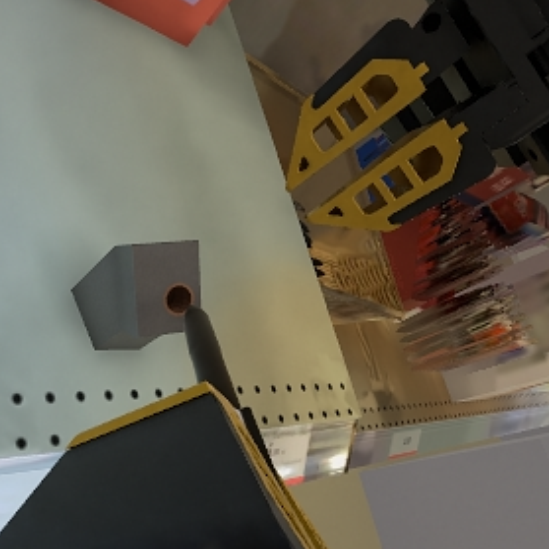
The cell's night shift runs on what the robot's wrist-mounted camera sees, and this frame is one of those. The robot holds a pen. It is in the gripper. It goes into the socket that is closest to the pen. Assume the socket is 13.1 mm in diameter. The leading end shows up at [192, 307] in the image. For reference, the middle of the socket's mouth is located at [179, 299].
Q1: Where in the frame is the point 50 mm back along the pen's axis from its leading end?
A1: [206, 355]
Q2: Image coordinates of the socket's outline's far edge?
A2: [191, 302]
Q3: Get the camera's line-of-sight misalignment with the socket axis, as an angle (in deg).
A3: 24°
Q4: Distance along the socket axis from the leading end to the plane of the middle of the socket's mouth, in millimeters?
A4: 18.8 mm
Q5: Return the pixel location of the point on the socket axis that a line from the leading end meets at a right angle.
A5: [195, 303]
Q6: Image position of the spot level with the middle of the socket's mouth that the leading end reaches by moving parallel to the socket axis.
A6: [175, 303]
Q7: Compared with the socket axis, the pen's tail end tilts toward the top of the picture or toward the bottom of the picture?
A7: down
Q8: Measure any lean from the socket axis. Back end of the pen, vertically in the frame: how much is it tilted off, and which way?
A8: 17°, down
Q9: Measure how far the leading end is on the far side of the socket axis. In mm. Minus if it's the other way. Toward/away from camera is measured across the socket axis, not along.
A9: -1.0
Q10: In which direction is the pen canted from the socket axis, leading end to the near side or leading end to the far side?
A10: far side
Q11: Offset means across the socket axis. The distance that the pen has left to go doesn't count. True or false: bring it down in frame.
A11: False
